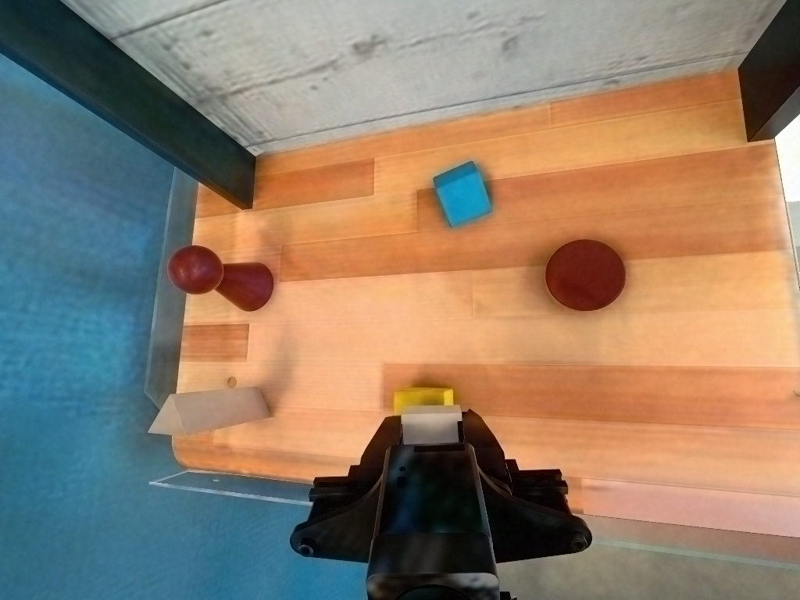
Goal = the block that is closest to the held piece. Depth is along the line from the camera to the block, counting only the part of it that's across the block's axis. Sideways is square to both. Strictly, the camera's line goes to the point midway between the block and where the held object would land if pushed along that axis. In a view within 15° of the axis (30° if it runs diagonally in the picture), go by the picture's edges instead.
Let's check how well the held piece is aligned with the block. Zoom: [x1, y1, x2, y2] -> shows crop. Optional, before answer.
[360, 350, 510, 500]
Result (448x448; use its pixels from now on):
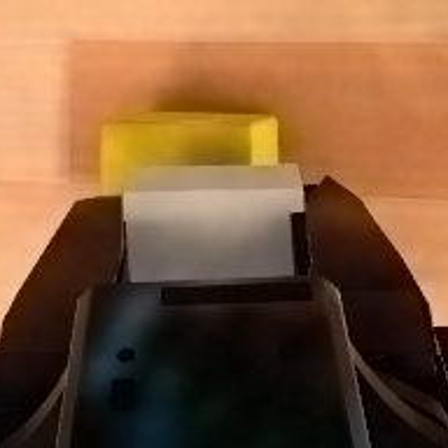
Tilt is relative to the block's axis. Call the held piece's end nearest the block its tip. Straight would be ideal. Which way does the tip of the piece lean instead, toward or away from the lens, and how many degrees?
Away from the lens, 6°
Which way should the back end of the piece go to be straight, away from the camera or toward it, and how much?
Away from the camera, 6 degrees.
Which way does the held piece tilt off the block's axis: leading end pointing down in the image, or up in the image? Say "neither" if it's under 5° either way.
up
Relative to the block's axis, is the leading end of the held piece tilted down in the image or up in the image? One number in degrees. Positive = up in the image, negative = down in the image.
+15
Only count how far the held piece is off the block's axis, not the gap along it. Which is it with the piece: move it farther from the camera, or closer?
Move it farther from the camera, 5.9 mm.
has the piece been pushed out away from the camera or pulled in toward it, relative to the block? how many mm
pulled in toward the camera, 5.9 mm
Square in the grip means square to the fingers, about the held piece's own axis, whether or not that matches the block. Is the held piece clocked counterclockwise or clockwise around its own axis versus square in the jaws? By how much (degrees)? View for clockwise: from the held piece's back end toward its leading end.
clockwise, 2°
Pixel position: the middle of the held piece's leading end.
[215, 249]
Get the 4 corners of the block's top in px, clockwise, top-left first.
[97, 118], [252, 122], [254, 293], [96, 281]
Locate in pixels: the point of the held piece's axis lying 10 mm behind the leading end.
[215, 271]
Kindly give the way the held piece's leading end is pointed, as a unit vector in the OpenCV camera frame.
[0.08, 0.00, 1.00]
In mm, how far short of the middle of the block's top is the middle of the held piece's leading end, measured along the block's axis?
12.0 mm
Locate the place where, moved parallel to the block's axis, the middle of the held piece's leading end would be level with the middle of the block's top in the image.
[230, 238]
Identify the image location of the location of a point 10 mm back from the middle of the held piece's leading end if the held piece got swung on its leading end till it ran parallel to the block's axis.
[202, 260]
